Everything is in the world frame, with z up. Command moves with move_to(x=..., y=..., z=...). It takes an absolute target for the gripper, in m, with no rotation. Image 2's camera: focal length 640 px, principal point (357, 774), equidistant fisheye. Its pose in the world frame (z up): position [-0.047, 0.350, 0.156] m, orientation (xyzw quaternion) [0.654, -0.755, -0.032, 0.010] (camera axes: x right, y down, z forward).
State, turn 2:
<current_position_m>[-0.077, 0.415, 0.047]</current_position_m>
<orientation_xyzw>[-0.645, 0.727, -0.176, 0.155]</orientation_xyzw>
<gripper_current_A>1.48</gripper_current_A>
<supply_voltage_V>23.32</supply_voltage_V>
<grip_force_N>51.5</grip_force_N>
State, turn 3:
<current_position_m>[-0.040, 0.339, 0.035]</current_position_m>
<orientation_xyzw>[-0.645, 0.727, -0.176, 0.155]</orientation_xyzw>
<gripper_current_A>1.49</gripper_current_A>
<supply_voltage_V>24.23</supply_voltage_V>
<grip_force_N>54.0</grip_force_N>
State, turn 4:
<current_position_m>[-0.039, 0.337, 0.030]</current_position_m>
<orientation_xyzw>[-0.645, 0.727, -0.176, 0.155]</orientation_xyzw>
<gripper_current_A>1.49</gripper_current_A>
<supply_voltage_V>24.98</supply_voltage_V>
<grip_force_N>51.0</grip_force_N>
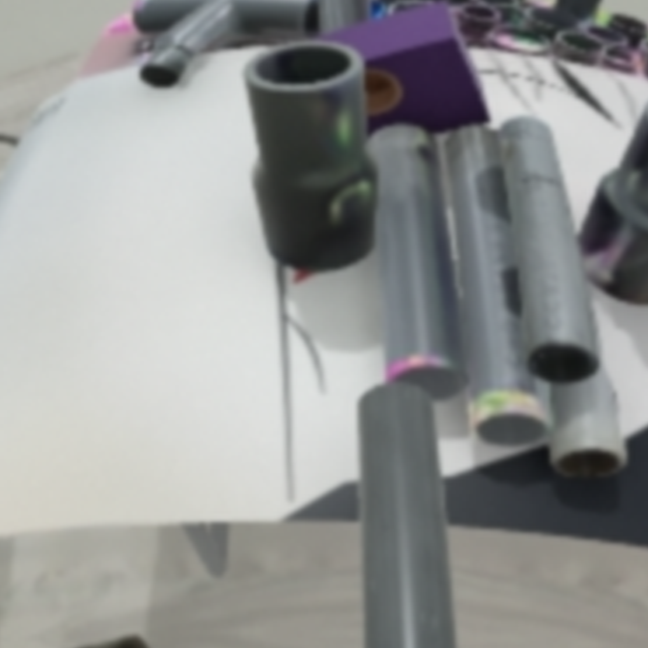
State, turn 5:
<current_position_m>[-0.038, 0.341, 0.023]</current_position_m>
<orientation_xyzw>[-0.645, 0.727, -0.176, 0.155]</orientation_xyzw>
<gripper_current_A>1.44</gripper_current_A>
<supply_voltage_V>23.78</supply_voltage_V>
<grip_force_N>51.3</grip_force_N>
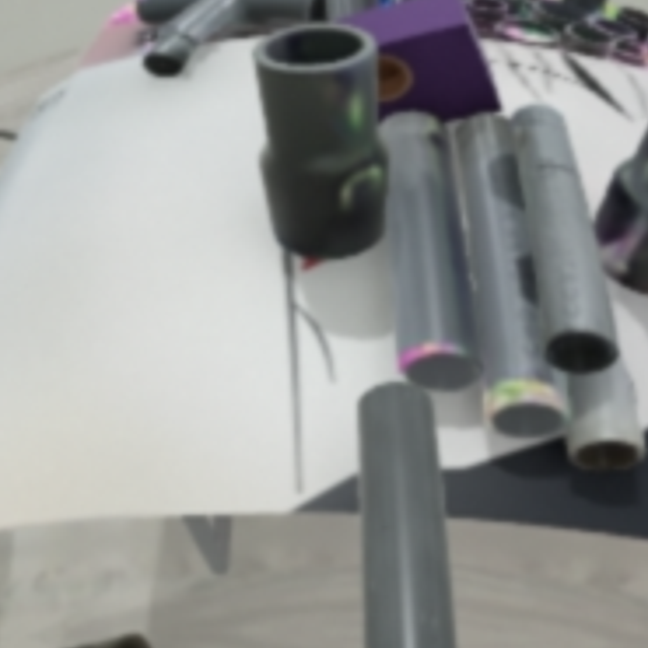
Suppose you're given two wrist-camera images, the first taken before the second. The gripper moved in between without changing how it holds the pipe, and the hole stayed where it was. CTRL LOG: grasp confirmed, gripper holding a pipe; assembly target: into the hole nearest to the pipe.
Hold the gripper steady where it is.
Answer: move_to(x=-0.038, y=0.341, z=0.023)
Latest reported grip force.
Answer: 51.3 N
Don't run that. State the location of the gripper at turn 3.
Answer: [-0.040, 0.339, 0.035]
